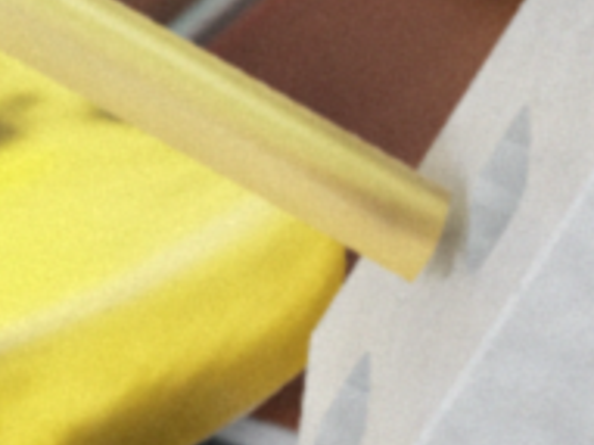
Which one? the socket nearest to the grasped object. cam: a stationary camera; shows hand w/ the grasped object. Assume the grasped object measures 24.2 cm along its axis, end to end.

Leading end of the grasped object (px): (431,236)
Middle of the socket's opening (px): (498,190)
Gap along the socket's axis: 2.1 mm
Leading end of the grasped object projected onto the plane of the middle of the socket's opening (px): (456,248)

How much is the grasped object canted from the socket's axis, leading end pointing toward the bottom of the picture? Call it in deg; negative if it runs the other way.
4.6

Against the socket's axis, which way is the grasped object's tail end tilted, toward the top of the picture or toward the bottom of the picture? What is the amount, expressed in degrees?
Up, 4.6°

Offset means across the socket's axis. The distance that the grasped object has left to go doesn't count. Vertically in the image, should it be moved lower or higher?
Higher

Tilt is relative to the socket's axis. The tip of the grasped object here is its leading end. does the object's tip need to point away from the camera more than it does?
yes

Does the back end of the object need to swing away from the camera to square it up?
No

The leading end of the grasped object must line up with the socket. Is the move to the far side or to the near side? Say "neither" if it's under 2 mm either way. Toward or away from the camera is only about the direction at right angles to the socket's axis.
Near side
